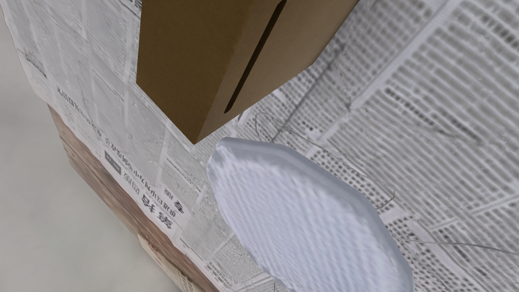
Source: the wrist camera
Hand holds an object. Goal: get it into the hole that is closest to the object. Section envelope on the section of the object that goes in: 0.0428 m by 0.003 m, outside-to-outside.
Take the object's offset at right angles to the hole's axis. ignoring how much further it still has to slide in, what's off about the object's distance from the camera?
it's too close
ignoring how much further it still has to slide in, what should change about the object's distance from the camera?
make it farther
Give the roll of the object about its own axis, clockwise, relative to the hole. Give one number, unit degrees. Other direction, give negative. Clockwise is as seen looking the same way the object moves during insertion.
-1
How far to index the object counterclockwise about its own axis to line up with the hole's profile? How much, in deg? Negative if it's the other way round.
-1
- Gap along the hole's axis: 11.8 mm
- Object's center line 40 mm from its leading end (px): [332, 281]
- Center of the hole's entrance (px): [249, 67]
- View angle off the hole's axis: 72°
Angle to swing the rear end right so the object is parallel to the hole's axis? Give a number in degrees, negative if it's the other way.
1
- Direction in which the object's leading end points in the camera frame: [-0.68, -0.72, 0.09]
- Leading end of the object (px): [212, 151]
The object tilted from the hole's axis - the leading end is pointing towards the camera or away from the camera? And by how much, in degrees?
Towards, 1°
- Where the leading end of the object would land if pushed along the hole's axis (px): [179, 115]
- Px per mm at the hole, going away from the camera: 1.2
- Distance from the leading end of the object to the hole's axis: 24.0 mm
